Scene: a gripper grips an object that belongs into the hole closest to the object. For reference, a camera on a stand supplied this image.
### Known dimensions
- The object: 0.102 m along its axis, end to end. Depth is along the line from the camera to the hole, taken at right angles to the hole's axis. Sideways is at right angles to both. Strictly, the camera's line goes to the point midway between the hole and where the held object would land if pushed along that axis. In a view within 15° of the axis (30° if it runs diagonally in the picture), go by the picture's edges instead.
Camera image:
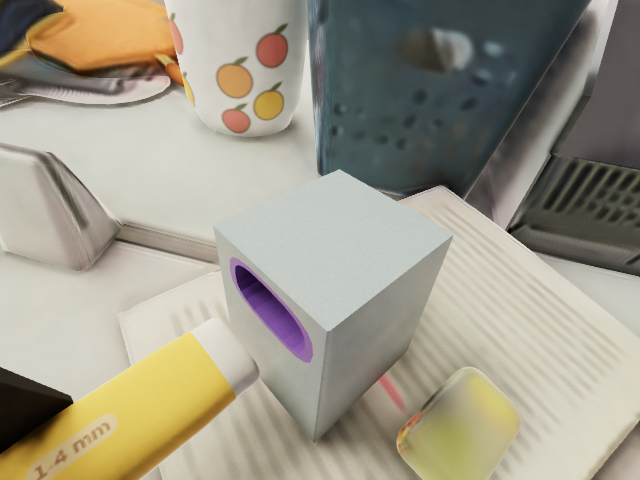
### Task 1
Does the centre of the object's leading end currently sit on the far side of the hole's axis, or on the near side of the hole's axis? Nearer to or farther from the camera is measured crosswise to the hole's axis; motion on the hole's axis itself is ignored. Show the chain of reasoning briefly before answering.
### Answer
Leading end at (238, 344), hole at (267, 307)
Gap along the axis ≈ 7.6 mm
Pushed straight in, it lands at (258, 331)
Its miss has a component of 20.2 px to the far side
Scale that way ≈ 1.08 px/mm
Offset = 20.2 / 1.08 = 18.7 mm
Answer: Far side
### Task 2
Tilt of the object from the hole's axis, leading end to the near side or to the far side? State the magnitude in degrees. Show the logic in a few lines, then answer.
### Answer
If it were straight, the object would be seen about 76° from end-on
It's seen about 80° from end-on
Its rear end leans 80 - 76 = 4° to the far side, so its leading end points to the near side
Answer: 4° to the near side
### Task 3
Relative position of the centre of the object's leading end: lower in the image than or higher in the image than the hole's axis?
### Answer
Lower
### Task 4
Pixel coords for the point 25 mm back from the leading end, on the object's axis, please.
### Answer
(163, 398)
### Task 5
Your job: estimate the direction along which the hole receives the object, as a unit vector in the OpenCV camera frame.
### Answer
[0.73, -0.41, 0.55]
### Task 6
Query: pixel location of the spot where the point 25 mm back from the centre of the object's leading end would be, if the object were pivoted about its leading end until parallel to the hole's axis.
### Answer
(161, 396)
